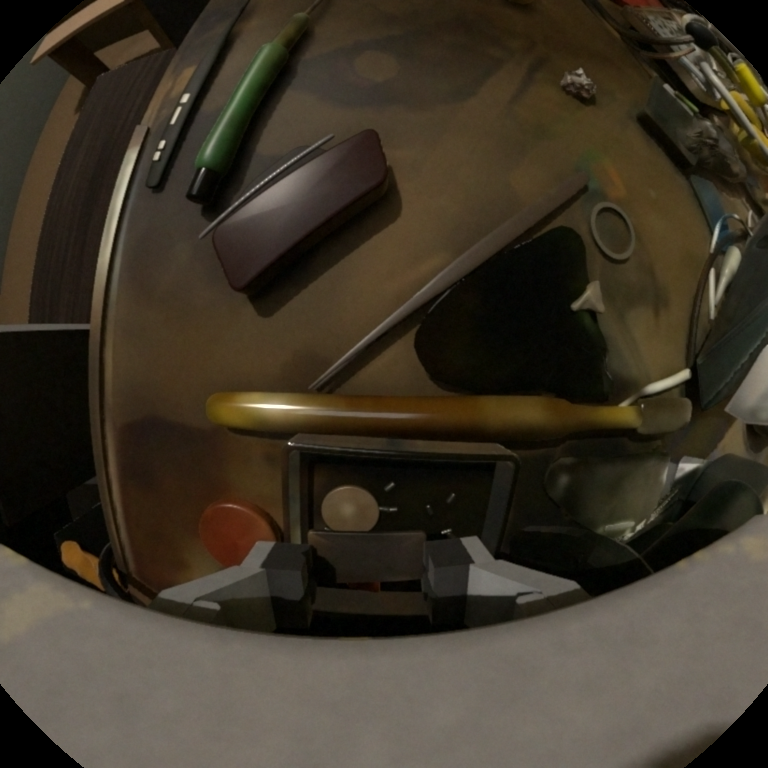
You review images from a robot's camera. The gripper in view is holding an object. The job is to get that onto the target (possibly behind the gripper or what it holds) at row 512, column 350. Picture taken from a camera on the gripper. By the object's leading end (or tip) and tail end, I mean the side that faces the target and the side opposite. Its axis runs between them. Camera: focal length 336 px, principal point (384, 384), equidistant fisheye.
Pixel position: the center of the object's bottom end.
(368, 554)

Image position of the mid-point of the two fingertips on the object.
(368, 563)

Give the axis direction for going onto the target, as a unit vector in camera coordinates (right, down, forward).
[-0.03, -0.14, 0.99]

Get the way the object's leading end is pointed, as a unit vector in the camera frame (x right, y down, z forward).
[-0.05, 0.00, 1.00]

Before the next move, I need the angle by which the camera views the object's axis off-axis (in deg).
28.8 deg

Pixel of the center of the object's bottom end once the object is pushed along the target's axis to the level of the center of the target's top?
(369, 507)

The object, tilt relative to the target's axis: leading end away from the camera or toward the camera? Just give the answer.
Away

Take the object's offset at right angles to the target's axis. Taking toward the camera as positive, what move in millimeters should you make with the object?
-2.7 mm

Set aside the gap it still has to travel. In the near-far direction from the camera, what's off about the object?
It's too near the camera.

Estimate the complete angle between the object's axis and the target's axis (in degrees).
8.2 deg

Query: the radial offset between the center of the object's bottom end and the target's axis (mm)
6.8 mm
